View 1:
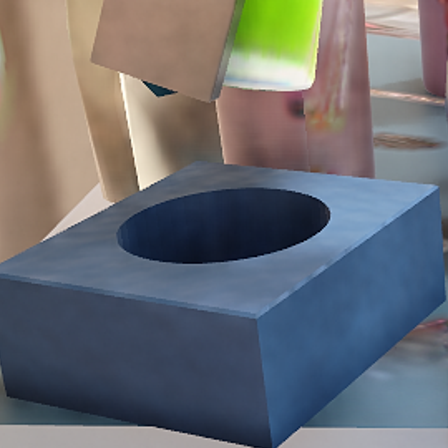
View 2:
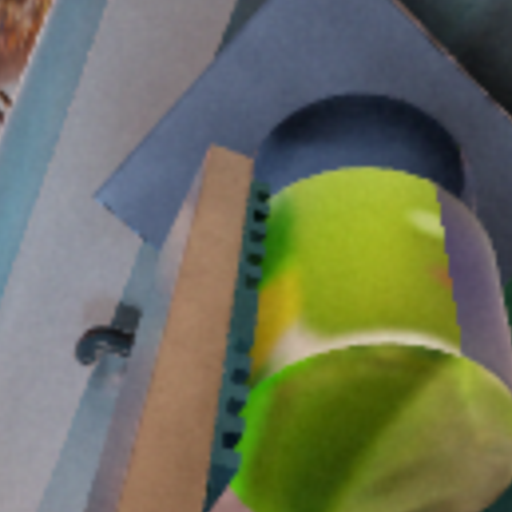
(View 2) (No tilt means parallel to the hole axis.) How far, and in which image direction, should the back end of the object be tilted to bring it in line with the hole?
2° to the left
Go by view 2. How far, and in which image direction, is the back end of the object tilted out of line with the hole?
2° to the right
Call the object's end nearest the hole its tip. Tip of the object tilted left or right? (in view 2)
Left
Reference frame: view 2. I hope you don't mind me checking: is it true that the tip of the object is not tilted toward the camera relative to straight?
No
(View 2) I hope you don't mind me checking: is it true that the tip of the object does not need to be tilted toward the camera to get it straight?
Yes
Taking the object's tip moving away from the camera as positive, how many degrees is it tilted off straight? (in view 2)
-16°
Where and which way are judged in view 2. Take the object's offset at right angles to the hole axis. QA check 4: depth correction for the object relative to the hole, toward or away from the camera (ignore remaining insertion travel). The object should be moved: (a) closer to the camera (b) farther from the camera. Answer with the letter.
a
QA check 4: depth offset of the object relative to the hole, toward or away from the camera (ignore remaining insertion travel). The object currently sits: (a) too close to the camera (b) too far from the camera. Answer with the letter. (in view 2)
b
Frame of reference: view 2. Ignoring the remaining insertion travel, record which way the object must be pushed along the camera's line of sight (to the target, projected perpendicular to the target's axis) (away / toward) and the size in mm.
Toward, 1.0 mm
